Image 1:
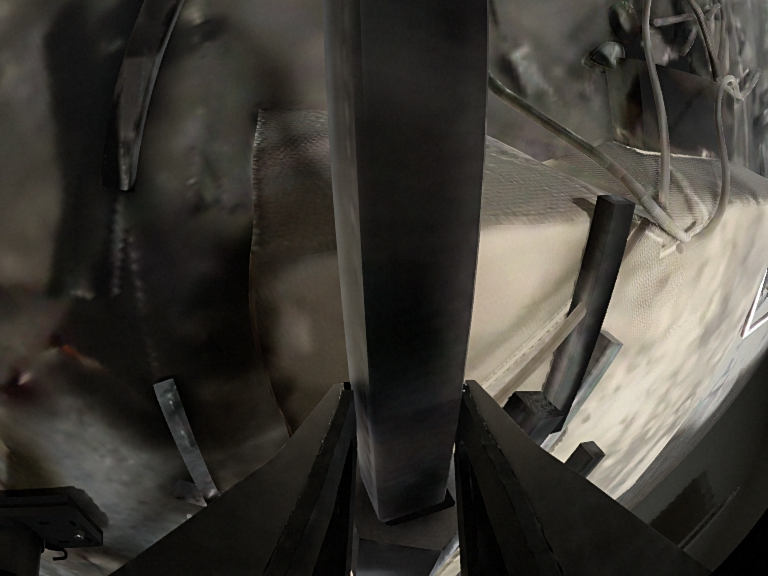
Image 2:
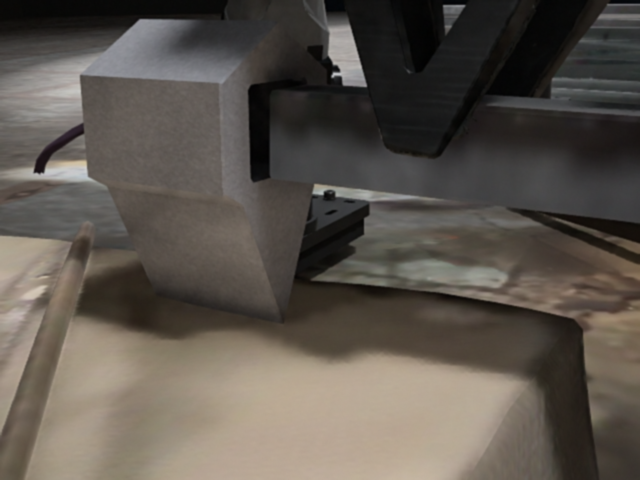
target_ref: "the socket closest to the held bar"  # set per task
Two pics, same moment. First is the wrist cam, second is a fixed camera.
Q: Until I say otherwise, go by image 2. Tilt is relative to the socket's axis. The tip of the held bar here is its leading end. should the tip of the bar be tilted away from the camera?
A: yes
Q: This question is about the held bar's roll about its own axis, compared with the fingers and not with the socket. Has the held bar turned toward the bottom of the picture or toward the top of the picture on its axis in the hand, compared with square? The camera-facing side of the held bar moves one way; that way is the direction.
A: down
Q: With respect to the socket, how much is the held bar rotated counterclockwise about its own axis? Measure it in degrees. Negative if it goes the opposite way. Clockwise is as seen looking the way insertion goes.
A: -1
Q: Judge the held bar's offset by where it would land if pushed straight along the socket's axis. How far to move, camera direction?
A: 2.7 mm toward the camera.
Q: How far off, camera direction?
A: 2.7 mm too far from the camera.
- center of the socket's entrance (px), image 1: [409, 489]
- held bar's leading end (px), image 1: [401, 487]
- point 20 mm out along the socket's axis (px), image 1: [418, 452]
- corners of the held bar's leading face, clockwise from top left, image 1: [359, 473], [420, 454], [446, 500], [380, 523]
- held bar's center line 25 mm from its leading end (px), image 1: [402, 439]
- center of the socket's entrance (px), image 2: [279, 128]
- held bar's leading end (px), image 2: [292, 129]
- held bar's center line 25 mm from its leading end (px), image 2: [393, 139]
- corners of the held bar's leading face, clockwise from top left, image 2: [269, 90], [314, 83], [313, 164], [269, 179]
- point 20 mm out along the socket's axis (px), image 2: [355, 135]
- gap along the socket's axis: 1.7 mm
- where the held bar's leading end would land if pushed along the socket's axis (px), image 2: [286, 129]
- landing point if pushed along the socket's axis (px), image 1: [401, 490]
